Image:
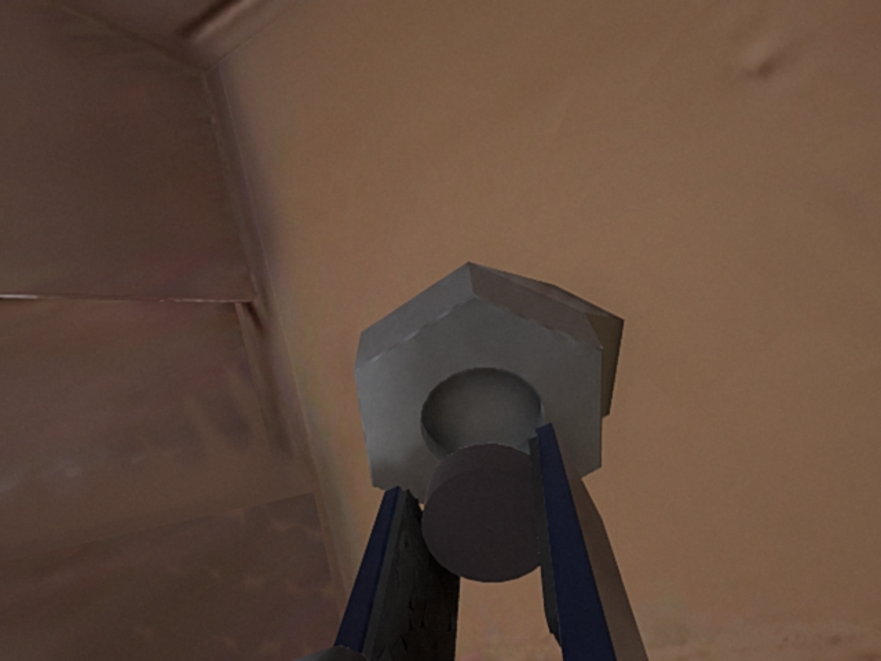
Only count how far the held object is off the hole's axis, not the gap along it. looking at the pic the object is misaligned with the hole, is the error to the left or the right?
to the left
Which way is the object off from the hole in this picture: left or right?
left
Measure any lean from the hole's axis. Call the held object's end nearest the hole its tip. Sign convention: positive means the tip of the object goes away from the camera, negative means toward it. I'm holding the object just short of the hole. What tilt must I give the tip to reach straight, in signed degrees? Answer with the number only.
-5
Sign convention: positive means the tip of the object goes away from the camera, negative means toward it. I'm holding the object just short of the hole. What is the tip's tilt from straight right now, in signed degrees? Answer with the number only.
5
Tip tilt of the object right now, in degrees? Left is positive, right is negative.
-5°
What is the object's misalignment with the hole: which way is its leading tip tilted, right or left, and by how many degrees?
Right, 5 degrees
